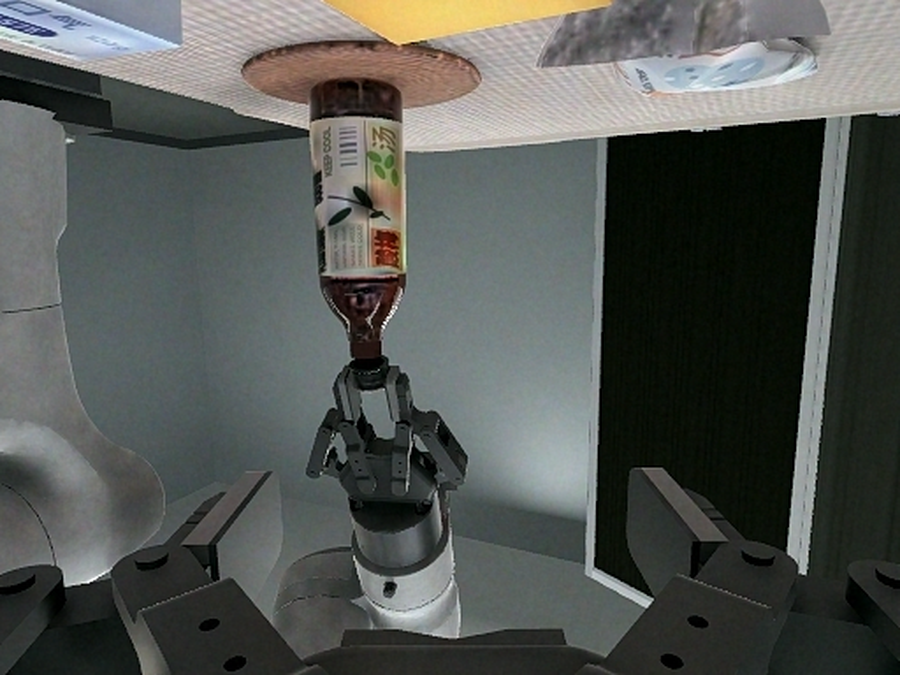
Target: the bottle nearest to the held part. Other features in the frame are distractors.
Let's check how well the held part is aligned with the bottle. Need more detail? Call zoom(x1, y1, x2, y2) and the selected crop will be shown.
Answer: zoom(290, 270, 470, 450)
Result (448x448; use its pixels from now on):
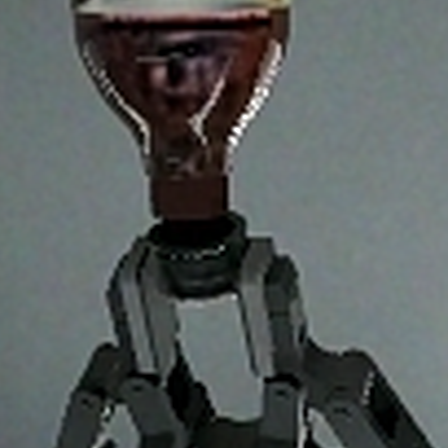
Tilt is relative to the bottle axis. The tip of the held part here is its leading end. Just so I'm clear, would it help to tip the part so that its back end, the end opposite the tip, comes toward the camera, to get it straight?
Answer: Yes
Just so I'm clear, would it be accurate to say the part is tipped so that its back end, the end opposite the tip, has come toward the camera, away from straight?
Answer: No
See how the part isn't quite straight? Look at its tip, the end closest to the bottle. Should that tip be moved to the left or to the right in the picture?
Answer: Right
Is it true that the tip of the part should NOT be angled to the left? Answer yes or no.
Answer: yes
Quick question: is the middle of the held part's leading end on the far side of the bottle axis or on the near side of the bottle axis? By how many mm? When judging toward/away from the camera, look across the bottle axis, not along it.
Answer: Hard to tell from this view: probably between 17.0 mm to the near side and 10.0 mm to the far side. I'd look again from closer, or from another side.
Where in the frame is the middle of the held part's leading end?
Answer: [197, 230]
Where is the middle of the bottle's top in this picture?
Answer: [189, 212]
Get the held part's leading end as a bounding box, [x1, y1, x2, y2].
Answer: [146, 209, 247, 252]
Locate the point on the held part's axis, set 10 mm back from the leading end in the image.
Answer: [201, 260]
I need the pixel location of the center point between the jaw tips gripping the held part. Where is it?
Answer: [200, 270]
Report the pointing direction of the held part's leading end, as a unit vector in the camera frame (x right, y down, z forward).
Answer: [-0.07, -0.92, -0.38]
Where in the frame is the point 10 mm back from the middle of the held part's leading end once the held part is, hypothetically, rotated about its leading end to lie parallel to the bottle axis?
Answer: [198, 263]
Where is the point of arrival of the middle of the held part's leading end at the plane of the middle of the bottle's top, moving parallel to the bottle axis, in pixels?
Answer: [196, 214]
